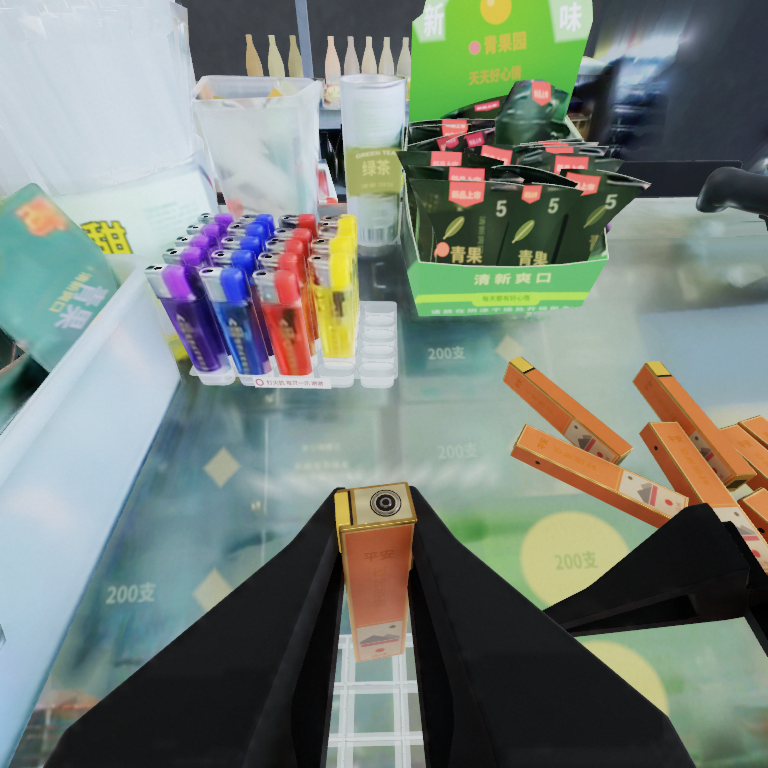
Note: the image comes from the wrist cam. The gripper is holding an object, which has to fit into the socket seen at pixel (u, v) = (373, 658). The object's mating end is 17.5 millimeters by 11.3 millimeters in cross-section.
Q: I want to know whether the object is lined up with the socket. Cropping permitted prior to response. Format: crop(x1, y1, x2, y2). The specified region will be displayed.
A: crop(280, 550, 440, 710)
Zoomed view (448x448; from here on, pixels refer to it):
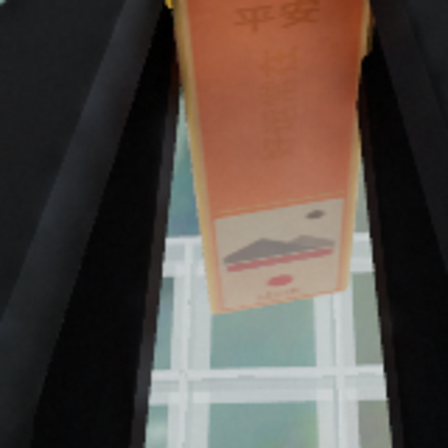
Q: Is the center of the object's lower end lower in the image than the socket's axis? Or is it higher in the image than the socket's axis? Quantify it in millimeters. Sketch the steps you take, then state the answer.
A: Leading end at [274, 253], socket at [262, 304]
Gap along the axis ≈ 3.7 mm
Pushed straight in, it lands at [274, 259]
Its miss has a component of 45.0 px toward the top of the picture
Scale that way ≈ 9.37 px/mm
Offset = 45.0 / 9.37 = 4.8 mm
Answer: higher, 4.8 mm
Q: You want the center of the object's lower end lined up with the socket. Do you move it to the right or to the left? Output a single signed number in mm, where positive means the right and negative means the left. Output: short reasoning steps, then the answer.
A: Leading end at [274, 253], socket at [262, 304]
Gap along the axis ≈ 3.7 mm
Pushed straight in, it lands at [274, 259]
Its miss has a component of 11.7 px to the right
Scale that way ≈ 7.76 px/mm
Offset = 11.7 / 7.76 = 1.5 mm
Answer: -1.5
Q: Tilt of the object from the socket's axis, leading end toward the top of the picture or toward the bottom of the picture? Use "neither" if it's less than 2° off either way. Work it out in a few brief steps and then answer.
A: Leading end at [274, 253]
50 mm back along its center line: [270, 60]
If it were straight, that would be at [274, 143]
The difference has a component of 85.5 px toward the top of the picture
At about 11.26 px/mm, that's 85.5 / 11.26 = 7.6 mm
Its top leans asin(7.6 / 50) = 9° that way, so its leading end points toward the bottom of the picture
Answer: down
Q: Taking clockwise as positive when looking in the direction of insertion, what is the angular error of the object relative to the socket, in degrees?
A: -7°
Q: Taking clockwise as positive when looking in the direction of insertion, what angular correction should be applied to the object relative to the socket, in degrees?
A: 7°
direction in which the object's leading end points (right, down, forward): [0.00, 0.79, 0.61]
